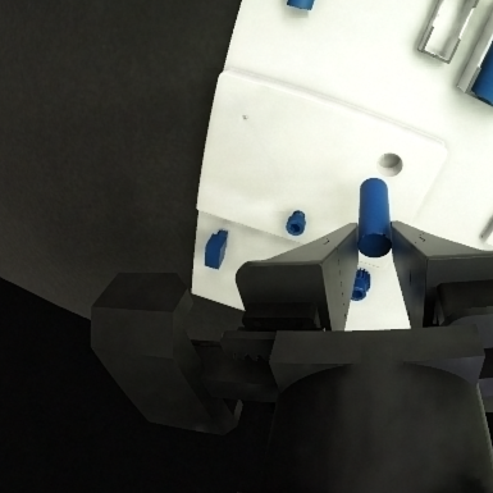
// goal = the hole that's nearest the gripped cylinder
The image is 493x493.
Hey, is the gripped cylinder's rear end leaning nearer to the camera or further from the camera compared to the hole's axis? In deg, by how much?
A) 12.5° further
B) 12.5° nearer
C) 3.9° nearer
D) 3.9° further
D
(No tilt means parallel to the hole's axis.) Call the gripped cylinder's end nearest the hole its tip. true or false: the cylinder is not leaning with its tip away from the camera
true
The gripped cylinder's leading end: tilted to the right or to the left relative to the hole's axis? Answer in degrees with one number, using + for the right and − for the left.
+0.9
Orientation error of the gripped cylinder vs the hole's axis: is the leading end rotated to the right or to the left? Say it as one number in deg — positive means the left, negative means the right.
-0.9
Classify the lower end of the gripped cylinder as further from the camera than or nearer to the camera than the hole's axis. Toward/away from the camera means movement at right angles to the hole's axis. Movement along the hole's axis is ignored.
Further
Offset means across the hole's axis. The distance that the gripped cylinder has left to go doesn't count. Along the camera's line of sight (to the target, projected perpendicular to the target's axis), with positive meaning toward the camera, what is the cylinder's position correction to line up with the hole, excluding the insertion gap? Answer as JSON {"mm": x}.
{"mm": 2.0}
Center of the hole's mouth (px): [389, 165]
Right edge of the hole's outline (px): [402, 164]
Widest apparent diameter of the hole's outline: 26 px
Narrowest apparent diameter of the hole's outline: 24 px
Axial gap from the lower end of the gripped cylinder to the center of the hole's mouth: 26.4 mm
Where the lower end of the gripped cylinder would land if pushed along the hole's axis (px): [373, 169]
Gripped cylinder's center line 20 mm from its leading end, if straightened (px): [374, 207]
